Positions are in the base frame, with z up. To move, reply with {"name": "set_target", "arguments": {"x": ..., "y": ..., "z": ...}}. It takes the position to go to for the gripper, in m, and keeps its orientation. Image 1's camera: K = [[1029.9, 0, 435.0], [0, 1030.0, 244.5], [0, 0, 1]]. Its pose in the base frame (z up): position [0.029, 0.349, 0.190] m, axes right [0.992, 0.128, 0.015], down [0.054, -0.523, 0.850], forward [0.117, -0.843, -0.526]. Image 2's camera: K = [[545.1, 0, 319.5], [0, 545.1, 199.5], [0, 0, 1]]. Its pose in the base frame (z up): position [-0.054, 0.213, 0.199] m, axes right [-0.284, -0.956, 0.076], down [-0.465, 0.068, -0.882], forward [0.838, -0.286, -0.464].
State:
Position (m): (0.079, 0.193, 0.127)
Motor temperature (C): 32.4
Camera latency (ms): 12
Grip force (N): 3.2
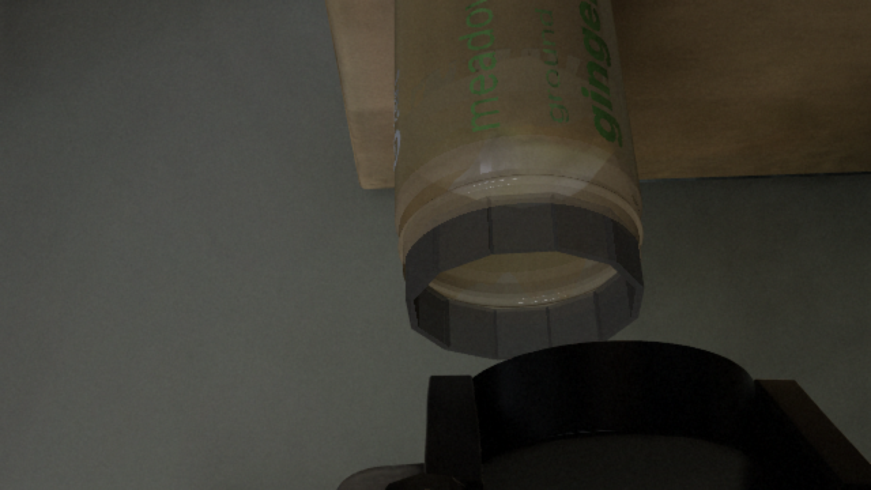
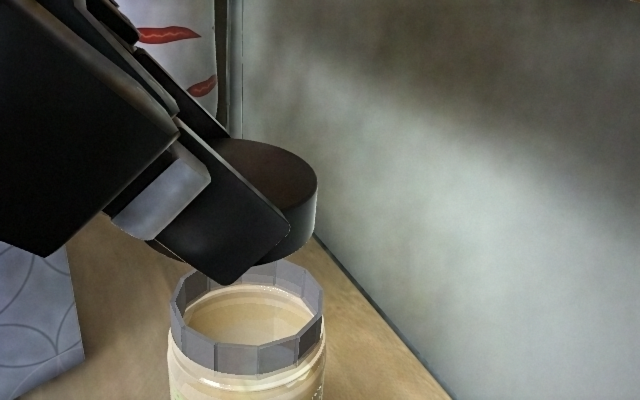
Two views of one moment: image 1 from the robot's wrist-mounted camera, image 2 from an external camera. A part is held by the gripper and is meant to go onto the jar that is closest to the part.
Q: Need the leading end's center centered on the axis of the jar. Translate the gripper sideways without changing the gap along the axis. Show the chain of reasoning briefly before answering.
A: Now at (0.079, 0.193, 0.127)
Move by (-0.011, -0.004, 0.000)
x: 0.079 - 0.011 = 0.068
y: 0.193 - 0.004 = 0.189
z: 0.127 + 0.000 = 0.127
=> {"name": "set_target", "arguments": {"x": 0.068, "y": 0.189, "z": 0.127}}
